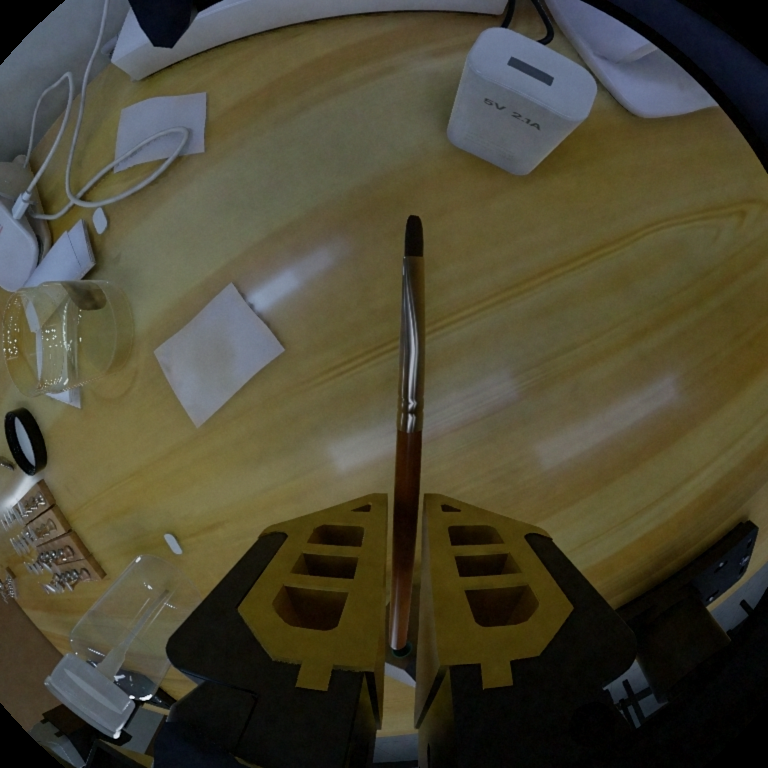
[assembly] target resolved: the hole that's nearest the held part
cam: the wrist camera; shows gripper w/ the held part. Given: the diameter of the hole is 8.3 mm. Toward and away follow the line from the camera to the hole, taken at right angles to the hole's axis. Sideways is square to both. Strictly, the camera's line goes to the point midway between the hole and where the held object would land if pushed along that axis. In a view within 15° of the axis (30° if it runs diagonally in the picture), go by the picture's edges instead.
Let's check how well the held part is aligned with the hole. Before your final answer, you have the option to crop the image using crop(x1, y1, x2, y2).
crop(330, 570, 430, 670)
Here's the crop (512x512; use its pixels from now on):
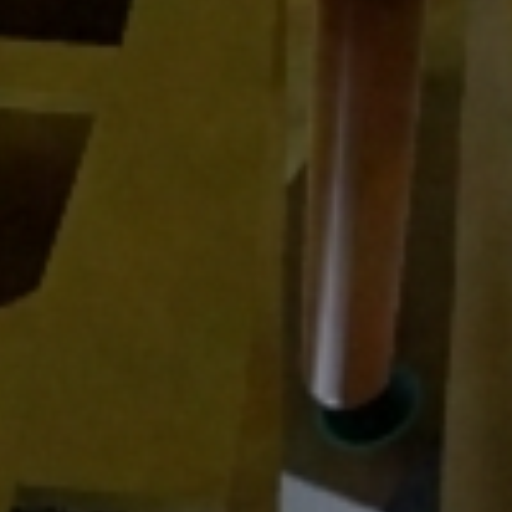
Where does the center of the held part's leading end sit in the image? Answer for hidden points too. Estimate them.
(344, 380)
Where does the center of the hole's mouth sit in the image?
(368, 404)
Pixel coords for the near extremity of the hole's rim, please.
(392, 432)
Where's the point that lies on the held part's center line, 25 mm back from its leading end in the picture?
(354, 239)
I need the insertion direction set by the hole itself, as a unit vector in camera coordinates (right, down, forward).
[0.41, 0.89, 0.19]
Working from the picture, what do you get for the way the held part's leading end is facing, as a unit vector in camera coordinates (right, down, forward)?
[0.00, 0.94, 0.35]
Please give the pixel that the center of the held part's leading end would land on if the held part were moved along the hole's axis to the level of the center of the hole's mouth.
(366, 405)
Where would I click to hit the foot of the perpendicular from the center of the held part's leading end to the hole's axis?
(347, 379)
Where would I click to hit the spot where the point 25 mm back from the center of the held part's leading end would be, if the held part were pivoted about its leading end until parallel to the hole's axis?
(213, 221)
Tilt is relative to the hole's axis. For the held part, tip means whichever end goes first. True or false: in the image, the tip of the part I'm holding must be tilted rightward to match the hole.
True
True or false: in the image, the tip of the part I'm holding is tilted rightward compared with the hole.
False
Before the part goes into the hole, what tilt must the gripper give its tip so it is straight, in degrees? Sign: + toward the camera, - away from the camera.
+20°
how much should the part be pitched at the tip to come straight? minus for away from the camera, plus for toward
+20°
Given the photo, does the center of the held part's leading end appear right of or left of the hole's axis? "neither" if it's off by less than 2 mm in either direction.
neither
